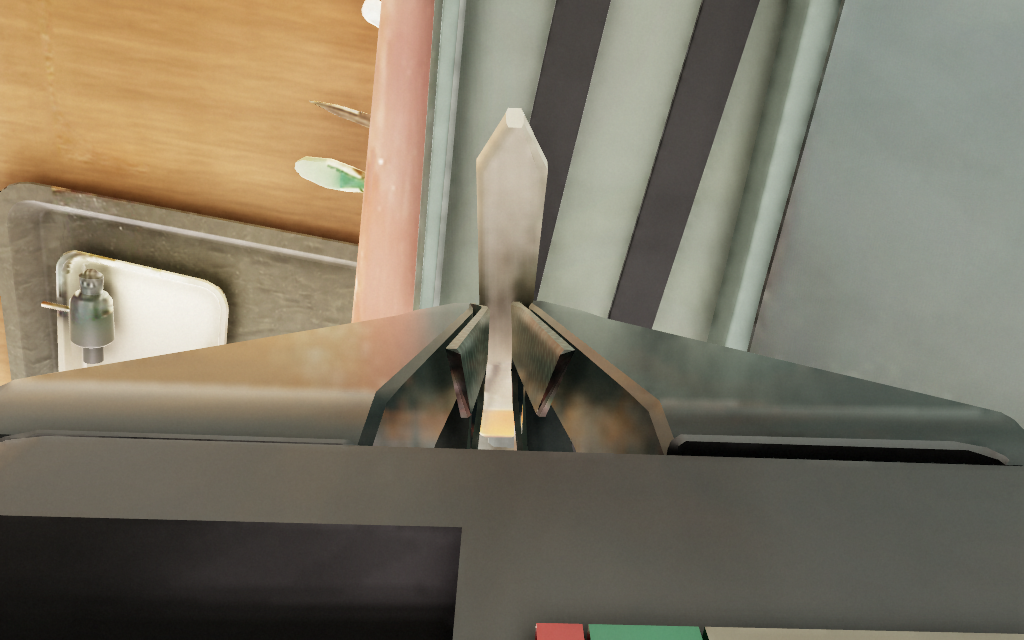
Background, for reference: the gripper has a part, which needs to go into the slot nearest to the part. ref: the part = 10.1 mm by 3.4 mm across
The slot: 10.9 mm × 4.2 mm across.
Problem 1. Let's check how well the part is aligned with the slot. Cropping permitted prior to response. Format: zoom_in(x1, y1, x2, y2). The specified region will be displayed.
zoom_in(430, 320, 590, 480)
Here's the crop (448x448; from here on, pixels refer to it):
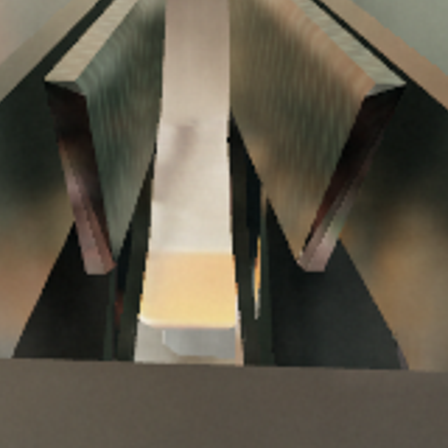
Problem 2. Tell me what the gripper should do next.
Swing the part's tail end 7 deg away from the viewer, pivoting on its leading end. Roll it 4 deg clockwise, as seen from its tail end. Move the part 3.0 mm to the right and 0.5 mm away from the viewer. Then slide it straight in.
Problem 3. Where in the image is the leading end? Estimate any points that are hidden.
(192, 308)
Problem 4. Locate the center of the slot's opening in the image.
(227, 335)
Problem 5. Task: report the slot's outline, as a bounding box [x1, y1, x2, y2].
[163, 310, 291, 360]
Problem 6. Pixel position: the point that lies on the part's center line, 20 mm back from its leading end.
(198, 197)
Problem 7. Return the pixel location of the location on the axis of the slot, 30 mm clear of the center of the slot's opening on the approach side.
(243, 126)
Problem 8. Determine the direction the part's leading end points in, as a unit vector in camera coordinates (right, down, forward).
[-0.04, 0.55, 0.83]
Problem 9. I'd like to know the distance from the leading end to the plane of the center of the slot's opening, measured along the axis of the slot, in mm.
5.0
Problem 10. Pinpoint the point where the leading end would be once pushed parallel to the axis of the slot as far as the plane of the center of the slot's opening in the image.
(191, 338)
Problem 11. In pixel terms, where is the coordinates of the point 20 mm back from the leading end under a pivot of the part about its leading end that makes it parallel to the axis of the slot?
(199, 170)
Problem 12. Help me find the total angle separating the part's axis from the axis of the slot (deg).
7
